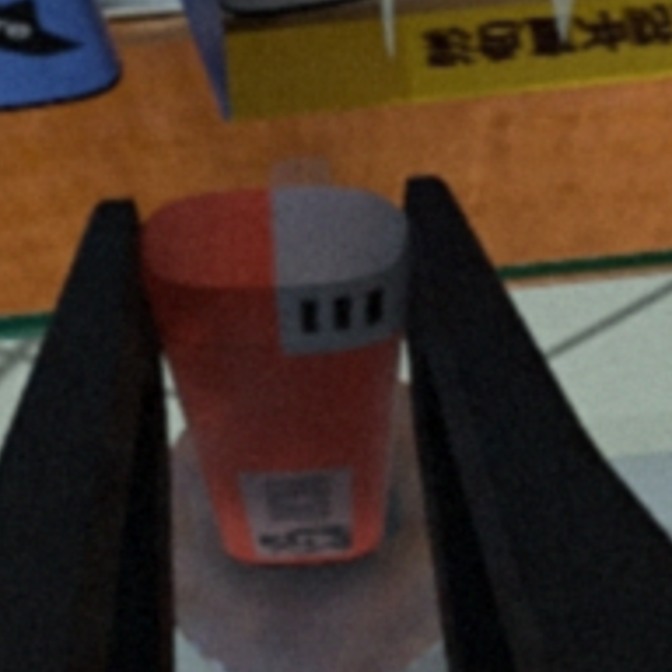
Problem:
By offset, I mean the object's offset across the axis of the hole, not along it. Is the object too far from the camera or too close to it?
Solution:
Too close to the camera, by 2.0 mm.
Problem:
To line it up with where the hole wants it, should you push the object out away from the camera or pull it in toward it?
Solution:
Push out
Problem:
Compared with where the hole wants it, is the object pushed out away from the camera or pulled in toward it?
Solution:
Pulled in
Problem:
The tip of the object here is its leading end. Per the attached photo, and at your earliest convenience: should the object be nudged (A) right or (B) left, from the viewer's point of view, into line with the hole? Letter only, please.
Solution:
A
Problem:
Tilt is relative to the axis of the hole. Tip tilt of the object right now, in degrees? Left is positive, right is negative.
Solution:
+3°
